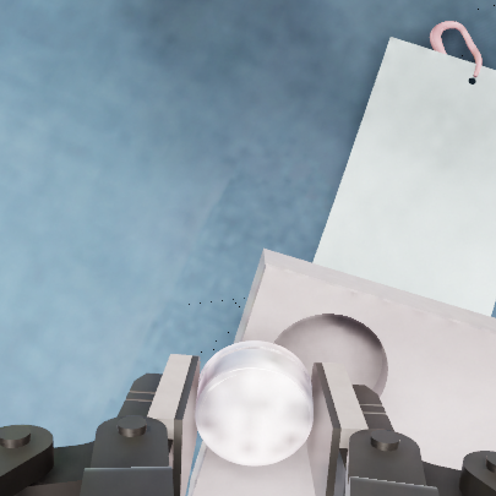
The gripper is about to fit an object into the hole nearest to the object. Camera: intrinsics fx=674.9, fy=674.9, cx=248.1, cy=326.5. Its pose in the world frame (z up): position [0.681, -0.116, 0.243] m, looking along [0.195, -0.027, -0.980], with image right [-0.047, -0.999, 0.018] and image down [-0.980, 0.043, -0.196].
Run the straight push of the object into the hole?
Not yet. Tilt the object's rear end 5° toward the camera, pivoting on its leading end. Shift the object 17.9 mm right. Then push it straight in.
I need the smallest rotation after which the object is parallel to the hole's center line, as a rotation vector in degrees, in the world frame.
[1, 6, 0]
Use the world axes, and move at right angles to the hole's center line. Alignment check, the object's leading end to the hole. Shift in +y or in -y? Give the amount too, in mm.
-y, 17.7 mm
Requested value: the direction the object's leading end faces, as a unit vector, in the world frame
[0.58, -0.06, -0.81]
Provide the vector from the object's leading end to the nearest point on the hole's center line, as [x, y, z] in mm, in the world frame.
[2.0, -17.7, 2.0]
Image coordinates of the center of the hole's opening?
[326, 372]
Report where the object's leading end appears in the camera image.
[254, 392]
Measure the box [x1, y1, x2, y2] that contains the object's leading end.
[197, 340, 312, 440]
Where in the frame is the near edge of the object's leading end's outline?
[245, 340]
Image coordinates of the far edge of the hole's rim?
[333, 427]
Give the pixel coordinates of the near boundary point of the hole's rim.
[318, 314]
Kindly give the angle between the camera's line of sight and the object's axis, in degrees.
30°
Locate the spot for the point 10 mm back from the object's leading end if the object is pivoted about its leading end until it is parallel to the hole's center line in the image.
[254, 410]
